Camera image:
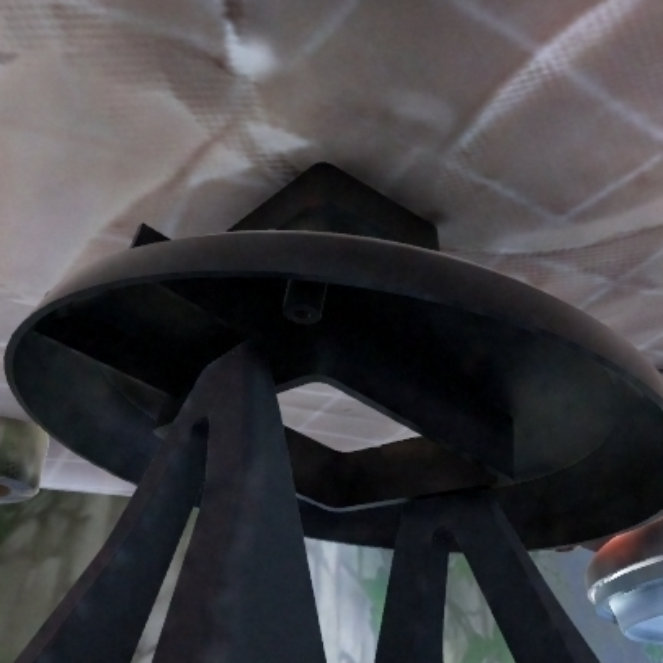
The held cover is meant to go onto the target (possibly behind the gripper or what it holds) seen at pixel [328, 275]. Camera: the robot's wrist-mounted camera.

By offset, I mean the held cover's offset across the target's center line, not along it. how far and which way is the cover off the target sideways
1.1 mm right

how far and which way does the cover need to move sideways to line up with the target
1.1 mm left

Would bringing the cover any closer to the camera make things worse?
Yes

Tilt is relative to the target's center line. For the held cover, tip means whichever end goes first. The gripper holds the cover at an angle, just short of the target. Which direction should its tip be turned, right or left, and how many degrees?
Left, 10 degrees

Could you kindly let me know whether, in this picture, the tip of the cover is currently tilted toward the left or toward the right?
The tip is tilted toward the right.
